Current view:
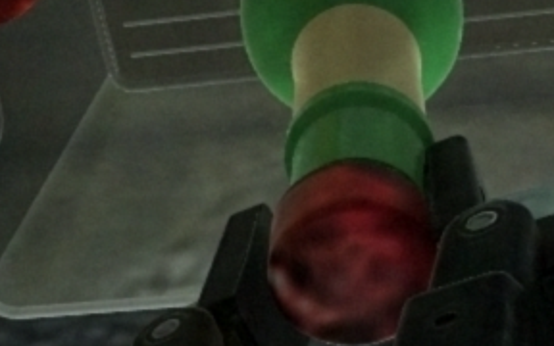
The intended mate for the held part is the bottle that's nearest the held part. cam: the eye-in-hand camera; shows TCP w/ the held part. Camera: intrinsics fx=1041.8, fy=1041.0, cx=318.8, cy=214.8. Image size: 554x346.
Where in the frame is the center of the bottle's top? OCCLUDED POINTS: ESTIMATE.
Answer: x=358, y=219
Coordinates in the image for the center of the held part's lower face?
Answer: x=351, y=233
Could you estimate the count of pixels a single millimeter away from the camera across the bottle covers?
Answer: 5.6
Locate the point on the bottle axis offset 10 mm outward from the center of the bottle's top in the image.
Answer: x=356, y=256
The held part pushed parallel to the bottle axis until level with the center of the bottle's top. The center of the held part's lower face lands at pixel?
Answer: x=352, y=229
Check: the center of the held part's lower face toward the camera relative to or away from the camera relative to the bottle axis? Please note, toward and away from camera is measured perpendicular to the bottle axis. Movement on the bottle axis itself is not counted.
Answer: away
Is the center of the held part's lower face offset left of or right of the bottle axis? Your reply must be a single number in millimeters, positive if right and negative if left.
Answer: -0.9
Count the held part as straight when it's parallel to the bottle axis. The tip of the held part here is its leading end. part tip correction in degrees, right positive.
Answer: 4.5
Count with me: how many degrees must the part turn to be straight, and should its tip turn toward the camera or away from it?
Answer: 2.4 degrees, toward the camera.
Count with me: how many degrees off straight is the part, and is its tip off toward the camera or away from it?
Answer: 2.4 degrees, away from the camera.
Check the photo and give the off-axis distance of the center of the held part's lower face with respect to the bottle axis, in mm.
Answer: 2.0 mm
